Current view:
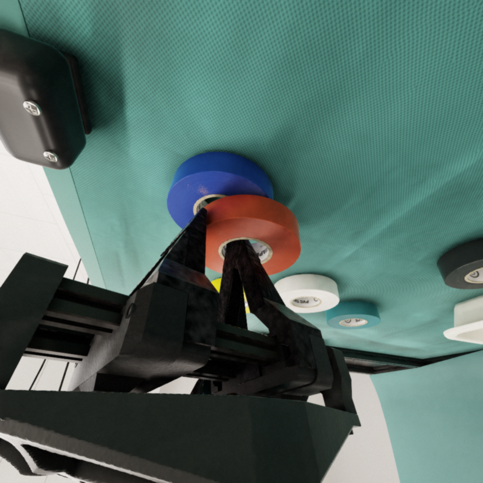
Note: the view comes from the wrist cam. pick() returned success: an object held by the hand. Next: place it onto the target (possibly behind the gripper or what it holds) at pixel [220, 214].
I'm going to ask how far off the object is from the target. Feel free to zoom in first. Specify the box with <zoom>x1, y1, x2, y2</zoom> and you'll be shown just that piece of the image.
<zoom>130, 80, 410, 360</zoom>
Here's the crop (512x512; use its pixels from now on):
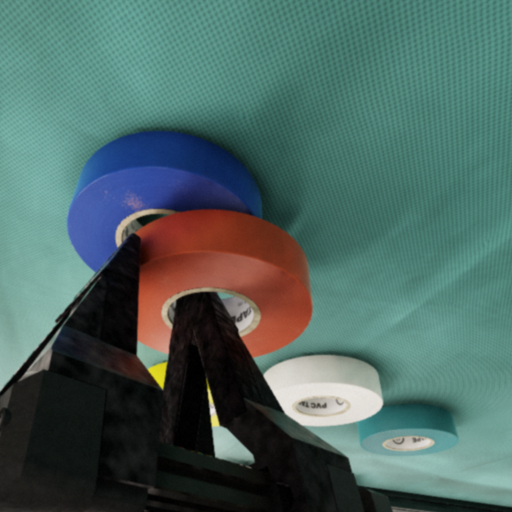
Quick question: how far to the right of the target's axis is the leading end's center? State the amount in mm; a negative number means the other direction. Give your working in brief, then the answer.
Leading end at (212, 276), target at (164, 245)
Gap along the axis ≈ 2.4 mm
Pushed straight on, it lands at (213, 272)
Its miss has a component of 50.6 px to the right
Scale that way ≈ 2.56 px/mm
Offset = 50.6 / 2.56 = 19.8 mm
Answer: 19.8
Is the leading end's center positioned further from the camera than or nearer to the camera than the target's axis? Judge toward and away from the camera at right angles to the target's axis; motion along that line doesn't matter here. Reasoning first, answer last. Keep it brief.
Leading end at (212, 276), target at (164, 245)
Gap along the axis ≈ 2.4 mm
Pushed straight on, it lands at (213, 272)
Its miss has a component of 21.9 px further from the camera
Scale that way ≈ 1.62 px/mm
Offset = 21.9 / 1.62 = 13.5 mm
Answer: further
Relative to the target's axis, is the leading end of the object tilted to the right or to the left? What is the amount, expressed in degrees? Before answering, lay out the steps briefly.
Leading end at (212, 276)
10 mm back along its center line: (211, 297)
If it were straight, that would be at (211, 297)
The difference has a component of 0.2 px to the right
At about 2.57 px/mm, that's 0.2 / 2.57 = 0.1 mm
Its rear end leans asin(0.1 / 10) = 1° that way, so its leading end points to the left
Answer: left, 1°
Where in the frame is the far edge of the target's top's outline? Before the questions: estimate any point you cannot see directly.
(163, 299)
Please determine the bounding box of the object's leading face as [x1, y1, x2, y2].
[118, 208, 308, 325]
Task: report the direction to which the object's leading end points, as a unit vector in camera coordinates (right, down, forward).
[0.05, -0.82, 0.57]
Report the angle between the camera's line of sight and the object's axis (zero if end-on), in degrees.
53°
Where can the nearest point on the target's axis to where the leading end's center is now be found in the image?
(164, 249)
